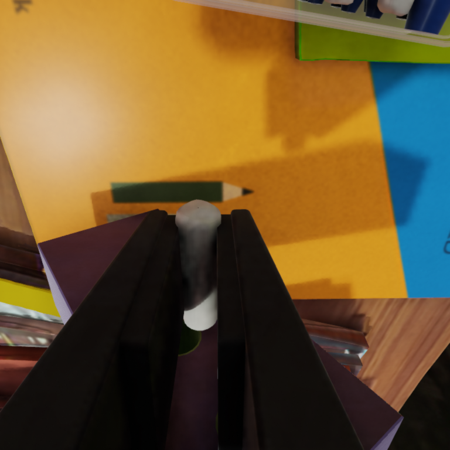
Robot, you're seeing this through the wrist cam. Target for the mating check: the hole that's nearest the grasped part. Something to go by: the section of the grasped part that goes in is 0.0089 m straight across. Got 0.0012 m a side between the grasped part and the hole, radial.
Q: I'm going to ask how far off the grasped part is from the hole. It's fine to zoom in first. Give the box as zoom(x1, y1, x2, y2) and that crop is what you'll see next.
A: zoom(100, 200, 300, 400)
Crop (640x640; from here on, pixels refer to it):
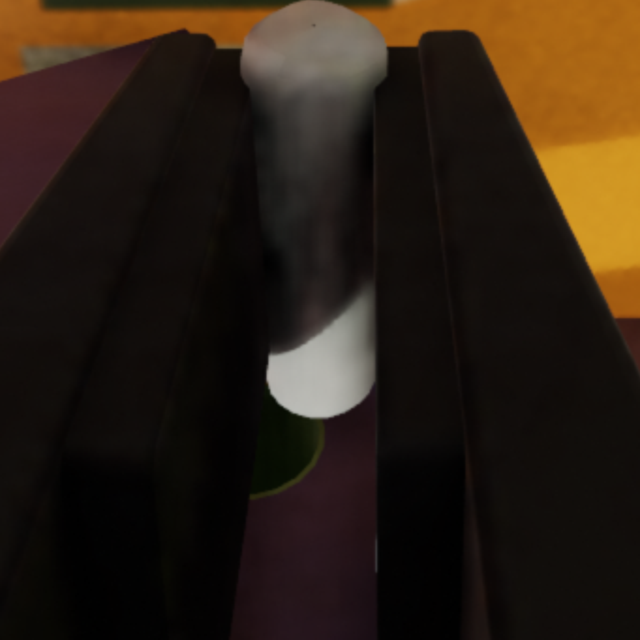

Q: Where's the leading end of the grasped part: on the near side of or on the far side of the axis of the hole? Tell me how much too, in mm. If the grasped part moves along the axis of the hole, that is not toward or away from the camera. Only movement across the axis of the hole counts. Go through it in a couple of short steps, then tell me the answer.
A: Leading end at (321, 386), hole at (248, 436)
Gap along the axis ≈ 7.8 mm
Pushed straight in, it lands at (322, 456)
Its miss has a component of 24.6 px to the near side
Scale that way ≈ 9.8 px/mm
Offset = 24.6 / 9.8 = 2.5 mm
So: near side, 2.5 mm

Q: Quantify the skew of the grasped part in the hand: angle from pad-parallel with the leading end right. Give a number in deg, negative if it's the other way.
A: -1

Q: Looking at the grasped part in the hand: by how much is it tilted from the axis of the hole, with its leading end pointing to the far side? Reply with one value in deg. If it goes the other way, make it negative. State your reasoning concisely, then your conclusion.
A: If it were straight, the grasped part would be seen about 44° from end-on
It's seen about 42° from end-on
Its back end leans 44 - 42 = 2° to the near side, so its leading end points to the far side
So: 2
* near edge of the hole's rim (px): (248, 495)
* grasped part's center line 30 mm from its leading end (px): (315, 51)
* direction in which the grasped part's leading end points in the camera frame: [-0.03, 0.85, 0.53]
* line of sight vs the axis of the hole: 42°
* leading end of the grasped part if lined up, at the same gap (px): (244, 367)
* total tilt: 1°
